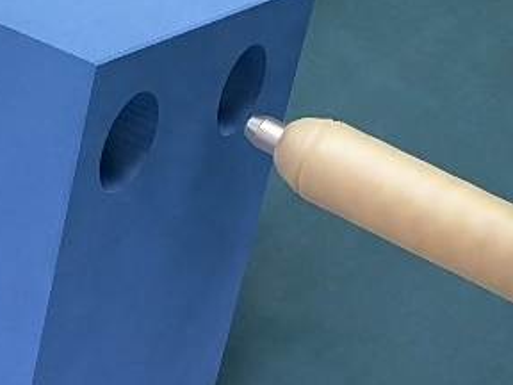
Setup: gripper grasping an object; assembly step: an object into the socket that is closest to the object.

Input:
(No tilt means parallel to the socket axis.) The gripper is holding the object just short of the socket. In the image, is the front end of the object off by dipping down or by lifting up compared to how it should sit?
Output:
up

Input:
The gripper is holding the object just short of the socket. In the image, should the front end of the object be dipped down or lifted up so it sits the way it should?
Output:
down

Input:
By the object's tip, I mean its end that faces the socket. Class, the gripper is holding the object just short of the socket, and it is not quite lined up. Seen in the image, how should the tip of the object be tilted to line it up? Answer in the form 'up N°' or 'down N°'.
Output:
down 3°

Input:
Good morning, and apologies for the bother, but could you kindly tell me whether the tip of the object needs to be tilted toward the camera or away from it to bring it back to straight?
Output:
Away

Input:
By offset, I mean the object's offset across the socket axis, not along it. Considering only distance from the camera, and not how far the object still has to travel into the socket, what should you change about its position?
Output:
Move it farther from the camera

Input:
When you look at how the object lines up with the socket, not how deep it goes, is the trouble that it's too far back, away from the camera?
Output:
No

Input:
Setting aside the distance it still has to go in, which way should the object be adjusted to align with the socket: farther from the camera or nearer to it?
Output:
Farther

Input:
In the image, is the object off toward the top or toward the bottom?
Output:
Bottom

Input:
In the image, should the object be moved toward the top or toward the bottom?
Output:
Top
